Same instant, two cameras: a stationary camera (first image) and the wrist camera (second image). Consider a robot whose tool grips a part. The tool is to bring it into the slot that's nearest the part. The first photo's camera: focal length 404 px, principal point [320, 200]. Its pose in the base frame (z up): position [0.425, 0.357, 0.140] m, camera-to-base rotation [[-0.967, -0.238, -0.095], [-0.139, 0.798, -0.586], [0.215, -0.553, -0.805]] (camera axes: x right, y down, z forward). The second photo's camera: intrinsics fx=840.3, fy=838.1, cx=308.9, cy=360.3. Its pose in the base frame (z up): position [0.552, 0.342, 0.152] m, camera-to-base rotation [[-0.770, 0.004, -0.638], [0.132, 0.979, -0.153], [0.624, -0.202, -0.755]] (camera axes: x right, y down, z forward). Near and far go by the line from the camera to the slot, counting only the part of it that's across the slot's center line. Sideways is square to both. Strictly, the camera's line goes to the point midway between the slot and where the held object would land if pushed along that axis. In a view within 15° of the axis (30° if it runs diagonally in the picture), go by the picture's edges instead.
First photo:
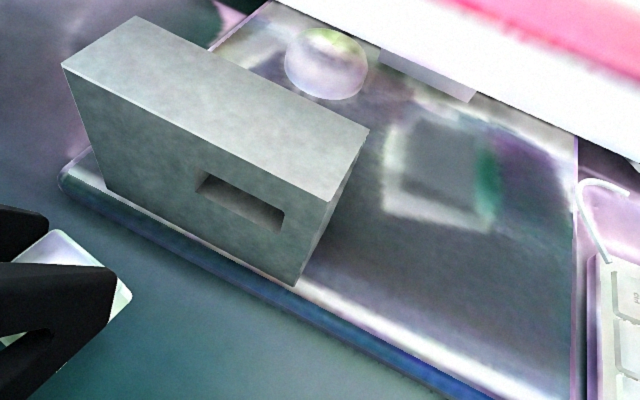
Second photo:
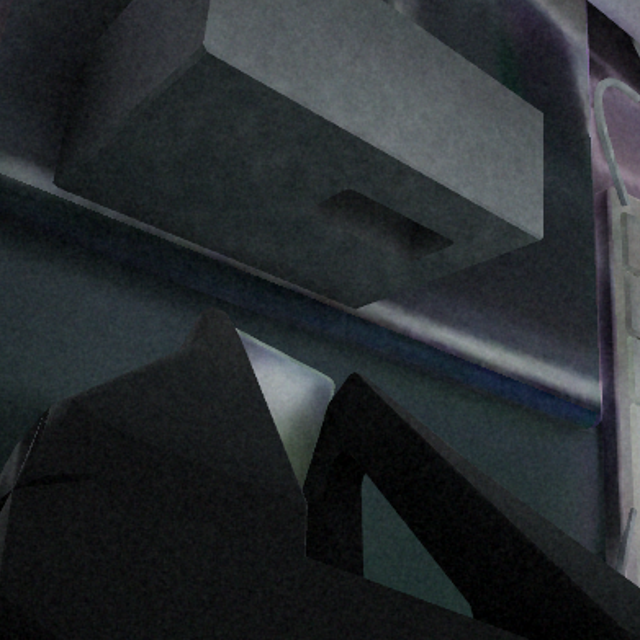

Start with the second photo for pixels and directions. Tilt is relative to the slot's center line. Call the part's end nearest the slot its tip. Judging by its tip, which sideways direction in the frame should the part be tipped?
Left

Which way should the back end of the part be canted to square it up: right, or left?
It should be canted right.
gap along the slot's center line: 32 mm
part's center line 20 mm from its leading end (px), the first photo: [19, 326]

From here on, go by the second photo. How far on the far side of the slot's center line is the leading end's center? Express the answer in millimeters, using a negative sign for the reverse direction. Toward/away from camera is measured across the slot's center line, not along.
-10

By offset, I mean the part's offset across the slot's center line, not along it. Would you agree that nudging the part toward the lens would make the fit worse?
Yes
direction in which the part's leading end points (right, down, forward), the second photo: [0.29, -0.89, 0.35]
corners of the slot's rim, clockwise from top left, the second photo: [304, 211], [348, 187], [457, 243], [410, 262]
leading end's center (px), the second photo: [268, 354]
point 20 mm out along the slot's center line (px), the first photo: [195, 257]
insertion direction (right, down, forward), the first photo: [0.41, -0.70, 0.59]
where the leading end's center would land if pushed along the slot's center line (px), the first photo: [175, 175]

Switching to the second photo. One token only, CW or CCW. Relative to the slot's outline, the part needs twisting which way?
CW

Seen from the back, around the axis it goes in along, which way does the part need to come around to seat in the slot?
Clockwise

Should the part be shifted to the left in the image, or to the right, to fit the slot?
It should be shifted to the right.

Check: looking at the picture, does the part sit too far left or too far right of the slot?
Too far left
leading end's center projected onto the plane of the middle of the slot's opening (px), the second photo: [287, 192]

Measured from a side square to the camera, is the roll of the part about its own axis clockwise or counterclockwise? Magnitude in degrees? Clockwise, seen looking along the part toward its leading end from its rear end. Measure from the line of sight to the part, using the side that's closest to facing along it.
clockwise, 24 deg
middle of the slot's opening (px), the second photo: [382, 227]
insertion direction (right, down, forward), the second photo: [0.09, -0.94, 0.33]
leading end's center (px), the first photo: [95, 260]

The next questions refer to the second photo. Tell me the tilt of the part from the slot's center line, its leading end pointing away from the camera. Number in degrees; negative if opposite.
2

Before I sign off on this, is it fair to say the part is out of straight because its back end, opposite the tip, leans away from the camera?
No
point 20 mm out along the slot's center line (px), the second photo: [375, 323]
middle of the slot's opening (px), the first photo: [237, 201]

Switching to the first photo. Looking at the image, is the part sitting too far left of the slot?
Yes

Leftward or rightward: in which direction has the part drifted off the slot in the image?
Leftward
